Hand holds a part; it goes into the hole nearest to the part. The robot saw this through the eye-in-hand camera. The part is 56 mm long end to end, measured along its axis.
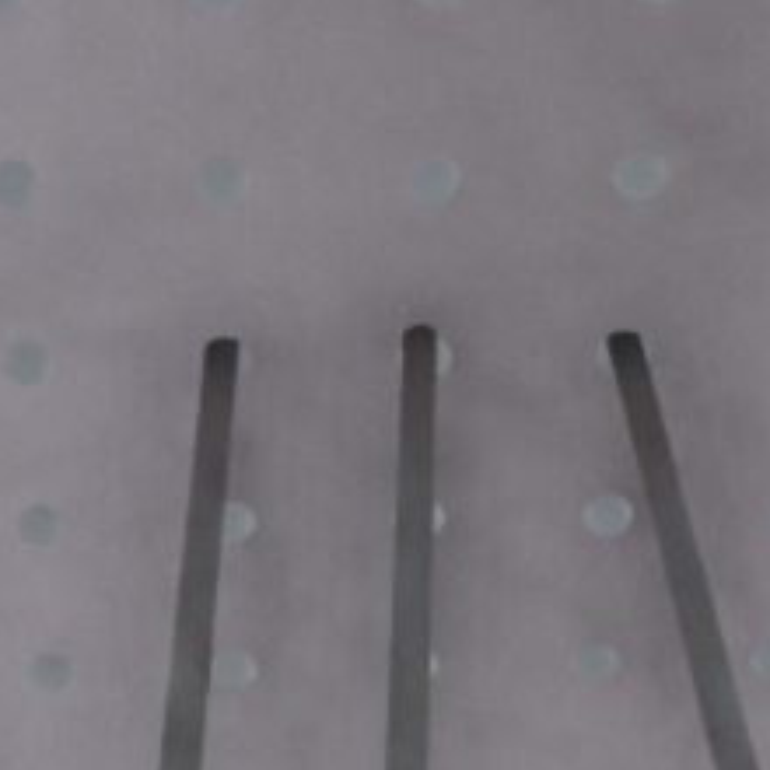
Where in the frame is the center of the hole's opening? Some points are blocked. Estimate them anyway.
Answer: [424, 356]

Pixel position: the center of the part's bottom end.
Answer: [420, 332]

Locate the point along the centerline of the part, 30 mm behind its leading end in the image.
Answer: [407, 731]

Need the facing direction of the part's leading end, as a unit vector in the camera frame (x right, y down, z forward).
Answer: [0.04, -0.63, 0.77]

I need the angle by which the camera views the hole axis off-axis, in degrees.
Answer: 31°

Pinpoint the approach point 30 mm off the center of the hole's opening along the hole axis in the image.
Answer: [458, 743]

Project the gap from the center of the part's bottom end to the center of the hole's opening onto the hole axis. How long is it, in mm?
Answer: 0 mm

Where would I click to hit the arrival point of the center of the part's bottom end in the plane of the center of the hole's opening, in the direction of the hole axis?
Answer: [419, 328]

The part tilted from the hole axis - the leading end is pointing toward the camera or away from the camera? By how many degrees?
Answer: Toward, 1°

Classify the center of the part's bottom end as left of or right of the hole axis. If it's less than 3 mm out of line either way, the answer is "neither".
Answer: neither

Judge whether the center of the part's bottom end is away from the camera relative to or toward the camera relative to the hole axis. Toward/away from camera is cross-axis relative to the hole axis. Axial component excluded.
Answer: Toward

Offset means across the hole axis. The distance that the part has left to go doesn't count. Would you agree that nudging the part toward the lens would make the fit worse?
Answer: Yes
